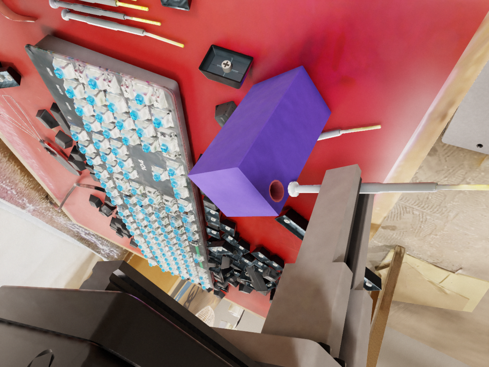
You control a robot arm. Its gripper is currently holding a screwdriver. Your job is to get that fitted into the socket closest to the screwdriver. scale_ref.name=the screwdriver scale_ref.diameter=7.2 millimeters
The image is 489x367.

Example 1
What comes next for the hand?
Tilt the screwdriver's tail end 3 deg toward the top of the picture, pivoting on its leading end. Shift the screwdriver 3.4 mm toward the viewer. Then slide it straight in.

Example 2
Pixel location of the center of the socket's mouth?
x=276, y=191

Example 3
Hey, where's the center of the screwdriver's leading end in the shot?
x=292, y=189

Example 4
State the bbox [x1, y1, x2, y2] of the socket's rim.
[270, 181, 283, 200]

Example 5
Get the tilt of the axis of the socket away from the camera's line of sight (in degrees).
48 deg

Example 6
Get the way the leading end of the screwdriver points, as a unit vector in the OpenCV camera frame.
[-0.69, 0.02, 0.72]

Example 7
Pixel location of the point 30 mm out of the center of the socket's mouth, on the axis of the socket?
x=331, y=186

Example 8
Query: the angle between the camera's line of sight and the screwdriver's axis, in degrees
51 deg

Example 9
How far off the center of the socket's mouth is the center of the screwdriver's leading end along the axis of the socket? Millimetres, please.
6.5 mm

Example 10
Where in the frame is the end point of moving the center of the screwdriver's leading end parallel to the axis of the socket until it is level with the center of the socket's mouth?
x=281, y=190

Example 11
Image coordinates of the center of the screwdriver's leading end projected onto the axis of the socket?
x=287, y=190
